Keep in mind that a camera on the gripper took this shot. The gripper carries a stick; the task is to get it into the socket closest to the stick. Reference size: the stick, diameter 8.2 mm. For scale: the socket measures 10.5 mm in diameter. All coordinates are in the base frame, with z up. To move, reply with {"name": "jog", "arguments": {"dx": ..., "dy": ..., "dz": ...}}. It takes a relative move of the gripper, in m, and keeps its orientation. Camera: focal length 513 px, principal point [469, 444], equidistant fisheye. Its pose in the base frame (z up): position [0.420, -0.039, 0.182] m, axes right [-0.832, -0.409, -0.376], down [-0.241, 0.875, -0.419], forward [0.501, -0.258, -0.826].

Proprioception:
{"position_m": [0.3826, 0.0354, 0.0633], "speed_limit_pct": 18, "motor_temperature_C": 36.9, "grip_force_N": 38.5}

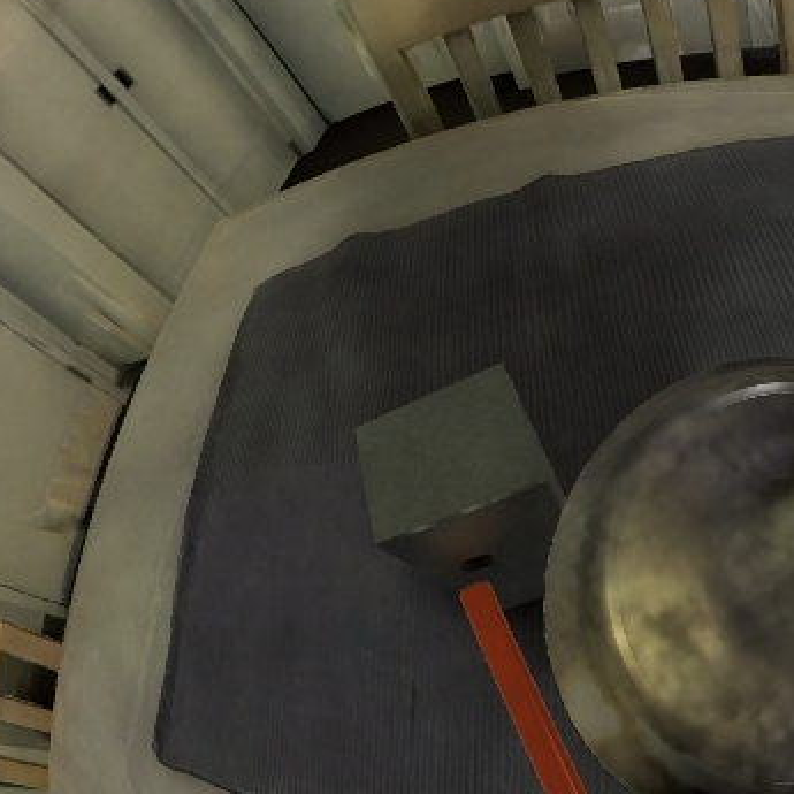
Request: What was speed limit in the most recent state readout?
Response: 18%

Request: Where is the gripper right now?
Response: [0.3826, 0.0354, 0.0633]

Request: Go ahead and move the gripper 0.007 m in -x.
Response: {"name": "jog", "arguments": {"dx": -0.0070, "dy": 0.0000, "dz": 0.0000}}
